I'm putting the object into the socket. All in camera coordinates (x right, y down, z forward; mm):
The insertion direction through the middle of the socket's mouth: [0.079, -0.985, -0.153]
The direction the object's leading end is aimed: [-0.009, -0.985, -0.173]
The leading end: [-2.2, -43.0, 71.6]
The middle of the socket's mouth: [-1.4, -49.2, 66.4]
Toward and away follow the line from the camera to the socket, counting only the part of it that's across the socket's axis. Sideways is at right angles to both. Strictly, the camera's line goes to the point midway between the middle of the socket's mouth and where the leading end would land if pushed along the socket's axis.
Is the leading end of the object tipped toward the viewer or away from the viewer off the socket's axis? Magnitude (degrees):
toward, 1 degree
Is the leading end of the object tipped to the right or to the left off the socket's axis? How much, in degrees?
left, 5 degrees
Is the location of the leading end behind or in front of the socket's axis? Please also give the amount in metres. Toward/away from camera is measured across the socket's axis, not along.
behind, 0.0041 m
